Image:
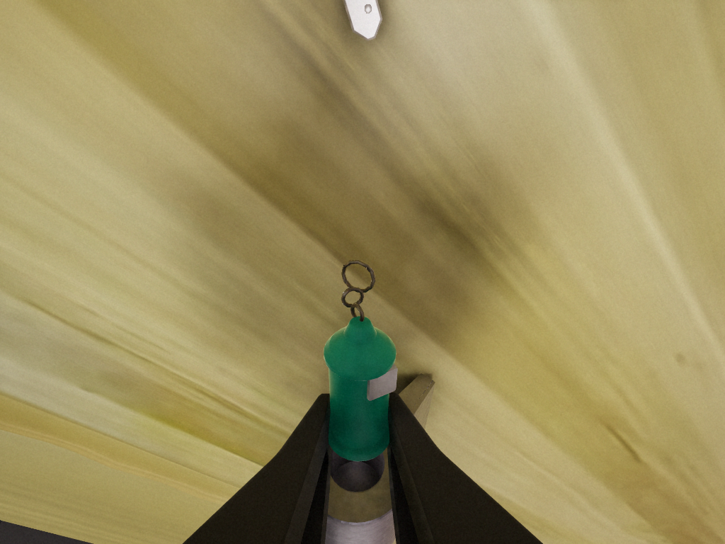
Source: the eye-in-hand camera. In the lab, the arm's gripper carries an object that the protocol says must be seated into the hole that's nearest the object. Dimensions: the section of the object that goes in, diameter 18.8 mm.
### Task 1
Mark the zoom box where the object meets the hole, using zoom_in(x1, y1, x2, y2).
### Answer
zoom_in(120, 104, 560, 544)
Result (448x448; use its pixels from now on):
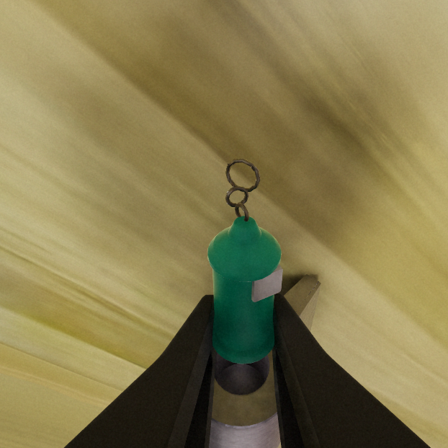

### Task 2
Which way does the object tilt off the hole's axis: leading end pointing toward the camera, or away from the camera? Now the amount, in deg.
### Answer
6° toward

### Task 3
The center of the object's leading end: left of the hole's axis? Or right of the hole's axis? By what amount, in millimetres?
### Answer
1 mm right

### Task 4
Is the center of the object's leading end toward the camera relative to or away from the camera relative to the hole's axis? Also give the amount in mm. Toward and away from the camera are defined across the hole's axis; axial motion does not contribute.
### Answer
9 mm toward

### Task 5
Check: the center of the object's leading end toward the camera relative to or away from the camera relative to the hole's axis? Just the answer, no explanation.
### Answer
Toward
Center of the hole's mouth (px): (240, 363)
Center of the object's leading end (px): (243, 333)
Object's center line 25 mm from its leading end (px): (244, 268)
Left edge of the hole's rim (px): (212, 363)
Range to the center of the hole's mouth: 14.7 cm
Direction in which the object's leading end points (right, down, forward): [-0.01, 0.87, 0.49]
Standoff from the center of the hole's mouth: 35 mm
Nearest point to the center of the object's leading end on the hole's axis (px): (242, 305)
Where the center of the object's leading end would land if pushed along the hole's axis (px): (241, 390)
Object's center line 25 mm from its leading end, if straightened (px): (245, 276)
